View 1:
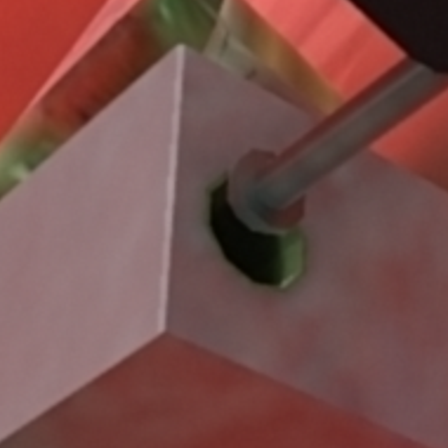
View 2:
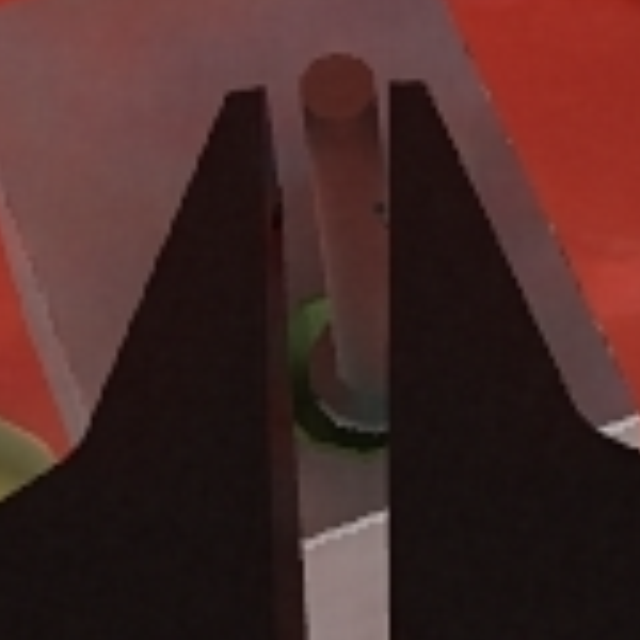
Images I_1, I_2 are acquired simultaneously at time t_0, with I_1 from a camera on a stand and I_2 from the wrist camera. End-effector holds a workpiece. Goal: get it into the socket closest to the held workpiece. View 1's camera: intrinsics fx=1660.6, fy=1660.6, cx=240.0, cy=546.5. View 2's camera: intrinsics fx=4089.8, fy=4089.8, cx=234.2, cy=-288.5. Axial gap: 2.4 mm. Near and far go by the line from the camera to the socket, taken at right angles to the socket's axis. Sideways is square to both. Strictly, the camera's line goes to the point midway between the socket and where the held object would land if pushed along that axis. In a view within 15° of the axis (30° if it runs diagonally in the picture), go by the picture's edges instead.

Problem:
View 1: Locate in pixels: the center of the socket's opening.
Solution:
x=256, y=231
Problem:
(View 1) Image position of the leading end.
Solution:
x=251, y=203
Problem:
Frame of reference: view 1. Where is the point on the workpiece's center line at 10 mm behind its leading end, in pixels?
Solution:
x=340, y=137
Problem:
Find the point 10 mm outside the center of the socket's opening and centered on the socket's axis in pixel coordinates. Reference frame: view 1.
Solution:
x=346, y=169
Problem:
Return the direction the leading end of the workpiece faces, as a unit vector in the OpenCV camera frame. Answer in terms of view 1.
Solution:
[-0.60, 0.30, 0.75]
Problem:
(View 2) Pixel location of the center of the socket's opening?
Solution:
x=362, y=369
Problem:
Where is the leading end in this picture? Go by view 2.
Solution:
x=374, y=387
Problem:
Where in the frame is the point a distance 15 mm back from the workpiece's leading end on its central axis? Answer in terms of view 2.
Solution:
x=356, y=239
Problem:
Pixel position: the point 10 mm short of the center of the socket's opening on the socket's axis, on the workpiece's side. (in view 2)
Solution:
x=345, y=269
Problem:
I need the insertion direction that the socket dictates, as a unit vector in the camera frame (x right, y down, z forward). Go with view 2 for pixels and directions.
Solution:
[0.10, 0.60, 0.79]
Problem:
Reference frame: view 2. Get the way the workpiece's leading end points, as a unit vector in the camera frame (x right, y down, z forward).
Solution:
[0.08, 0.59, 0.81]
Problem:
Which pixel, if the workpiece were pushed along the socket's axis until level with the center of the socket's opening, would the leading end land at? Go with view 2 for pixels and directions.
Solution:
x=378, y=409
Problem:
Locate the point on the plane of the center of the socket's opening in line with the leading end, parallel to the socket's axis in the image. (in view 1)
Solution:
x=231, y=218
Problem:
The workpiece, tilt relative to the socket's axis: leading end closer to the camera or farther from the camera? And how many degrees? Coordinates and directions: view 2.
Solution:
1.4° farther
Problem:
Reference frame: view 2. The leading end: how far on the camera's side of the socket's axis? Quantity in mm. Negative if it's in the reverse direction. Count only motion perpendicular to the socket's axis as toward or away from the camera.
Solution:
2
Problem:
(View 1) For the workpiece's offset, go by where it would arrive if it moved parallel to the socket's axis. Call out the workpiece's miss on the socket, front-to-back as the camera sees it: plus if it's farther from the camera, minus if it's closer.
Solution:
-2 mm
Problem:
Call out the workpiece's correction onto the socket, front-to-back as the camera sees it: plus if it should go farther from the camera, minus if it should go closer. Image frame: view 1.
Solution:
+2 mm
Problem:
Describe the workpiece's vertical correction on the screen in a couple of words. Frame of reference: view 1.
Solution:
Move it down
